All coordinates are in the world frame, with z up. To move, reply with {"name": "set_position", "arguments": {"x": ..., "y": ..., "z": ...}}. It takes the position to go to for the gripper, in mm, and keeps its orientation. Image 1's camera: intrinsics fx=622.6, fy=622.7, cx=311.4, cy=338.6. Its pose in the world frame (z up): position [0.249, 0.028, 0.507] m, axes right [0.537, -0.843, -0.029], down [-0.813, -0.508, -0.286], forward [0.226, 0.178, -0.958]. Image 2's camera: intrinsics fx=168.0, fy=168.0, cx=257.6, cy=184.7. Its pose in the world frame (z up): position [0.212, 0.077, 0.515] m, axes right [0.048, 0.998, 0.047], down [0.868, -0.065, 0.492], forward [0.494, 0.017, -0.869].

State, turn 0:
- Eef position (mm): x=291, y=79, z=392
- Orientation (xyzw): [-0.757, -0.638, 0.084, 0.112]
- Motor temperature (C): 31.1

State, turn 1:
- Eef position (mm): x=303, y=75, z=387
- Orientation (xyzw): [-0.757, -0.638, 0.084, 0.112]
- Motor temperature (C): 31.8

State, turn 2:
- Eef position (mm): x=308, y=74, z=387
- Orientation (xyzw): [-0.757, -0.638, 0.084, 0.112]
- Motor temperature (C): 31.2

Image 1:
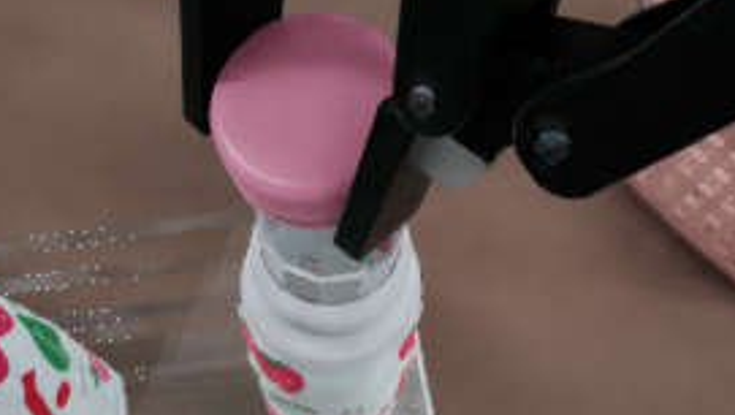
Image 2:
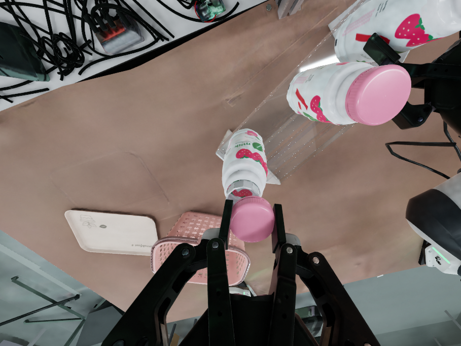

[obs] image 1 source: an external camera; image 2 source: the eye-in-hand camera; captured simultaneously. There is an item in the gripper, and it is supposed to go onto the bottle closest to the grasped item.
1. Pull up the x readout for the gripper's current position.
308 mm

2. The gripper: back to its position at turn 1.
{"name": "set_position", "arguments": {"x": 303, "y": 75, "z": 387}}

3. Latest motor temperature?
31.2 C

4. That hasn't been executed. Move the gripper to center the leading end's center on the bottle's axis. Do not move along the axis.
{"name": "set_position", "arguments": {"x": 300, "y": 66, "z": 387}}
